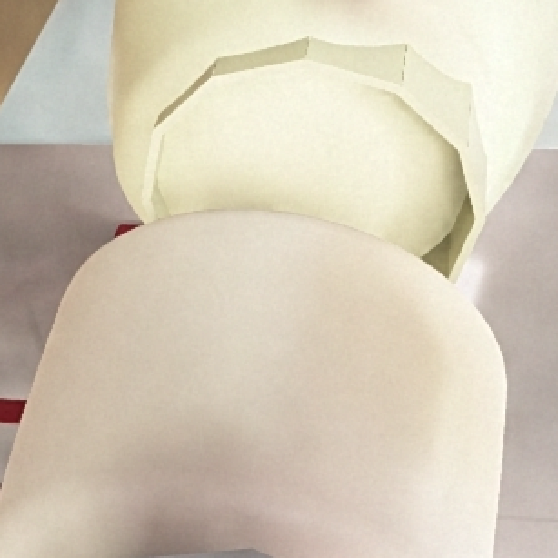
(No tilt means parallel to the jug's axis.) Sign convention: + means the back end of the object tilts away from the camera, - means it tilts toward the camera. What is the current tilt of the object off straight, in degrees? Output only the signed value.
+5
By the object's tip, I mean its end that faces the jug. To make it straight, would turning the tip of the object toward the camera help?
No
